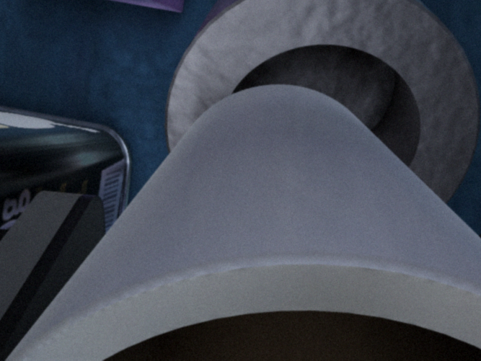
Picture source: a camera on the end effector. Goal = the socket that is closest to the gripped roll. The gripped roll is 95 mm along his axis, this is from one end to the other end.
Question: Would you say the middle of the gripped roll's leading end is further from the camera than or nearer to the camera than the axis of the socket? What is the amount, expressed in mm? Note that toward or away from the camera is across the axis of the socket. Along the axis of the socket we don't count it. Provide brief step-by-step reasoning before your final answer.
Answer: Leading end at [274, 183], socket at [317, 137]
Gap along the axis ≈ 19.0 mm
Pushed straight in, it lands at [276, 147]
Its miss has a component of 8.8 px further from the camera
Scale that way ≈ 3.51 px/mm
Offset = 8.8 / 3.51 = 2.5 mm
=> further, 2.5 mm
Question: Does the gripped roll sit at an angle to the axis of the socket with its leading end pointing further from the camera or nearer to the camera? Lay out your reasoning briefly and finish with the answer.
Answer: If it were straight, the gripped roll would be seen about 30° from end-on
It's seen about 16° from end-on
Its back end leans 30 - 16 = 14° nearer to the camera, so its leading end points further from the camera
=> further
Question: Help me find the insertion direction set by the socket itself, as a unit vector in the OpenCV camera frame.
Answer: [0.09, -0.45, 0.89]
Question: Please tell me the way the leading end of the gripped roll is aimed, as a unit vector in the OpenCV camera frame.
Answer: [0.06, -0.22, 0.97]
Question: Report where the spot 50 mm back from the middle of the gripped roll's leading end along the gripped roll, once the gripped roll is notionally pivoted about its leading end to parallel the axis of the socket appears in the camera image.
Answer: [265, 349]
